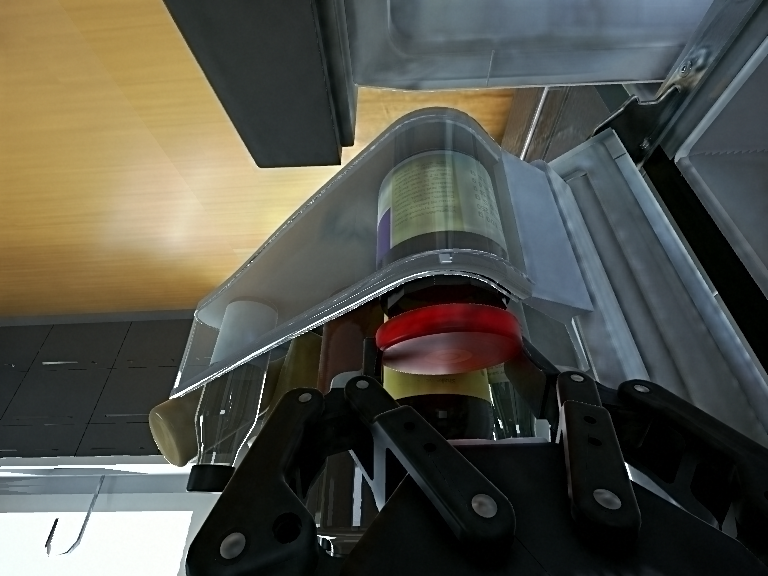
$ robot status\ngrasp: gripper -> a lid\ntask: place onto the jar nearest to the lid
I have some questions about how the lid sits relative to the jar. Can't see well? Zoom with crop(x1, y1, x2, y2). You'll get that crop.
crop(340, 210, 540, 410)
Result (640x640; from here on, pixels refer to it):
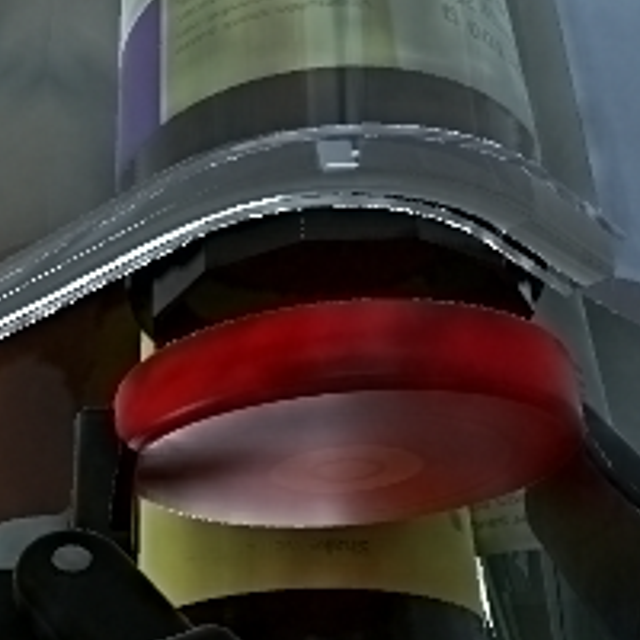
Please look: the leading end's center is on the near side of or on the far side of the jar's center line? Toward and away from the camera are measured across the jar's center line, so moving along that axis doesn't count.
near side
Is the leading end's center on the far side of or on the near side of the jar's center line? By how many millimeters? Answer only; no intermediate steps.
near side, 4.7 mm
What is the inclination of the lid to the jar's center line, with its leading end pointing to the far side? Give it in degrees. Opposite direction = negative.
-3
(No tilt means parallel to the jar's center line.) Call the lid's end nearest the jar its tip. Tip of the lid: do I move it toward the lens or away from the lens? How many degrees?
Away from the lens, 3°
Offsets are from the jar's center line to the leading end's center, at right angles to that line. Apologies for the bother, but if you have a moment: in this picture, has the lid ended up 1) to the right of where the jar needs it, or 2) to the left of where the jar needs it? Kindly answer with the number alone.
2
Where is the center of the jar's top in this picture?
[337, 340]
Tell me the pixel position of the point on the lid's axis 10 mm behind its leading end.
[345, 463]
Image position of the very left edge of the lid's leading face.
[119, 416]
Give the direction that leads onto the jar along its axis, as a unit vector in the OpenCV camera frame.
[0.00, -0.85, 0.53]
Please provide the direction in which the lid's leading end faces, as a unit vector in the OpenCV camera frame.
[-0.02, -0.88, 0.48]
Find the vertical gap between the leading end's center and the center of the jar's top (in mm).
11.3 mm
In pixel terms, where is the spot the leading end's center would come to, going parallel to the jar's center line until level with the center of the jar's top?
[330, 326]
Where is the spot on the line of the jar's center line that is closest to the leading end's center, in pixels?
[344, 408]
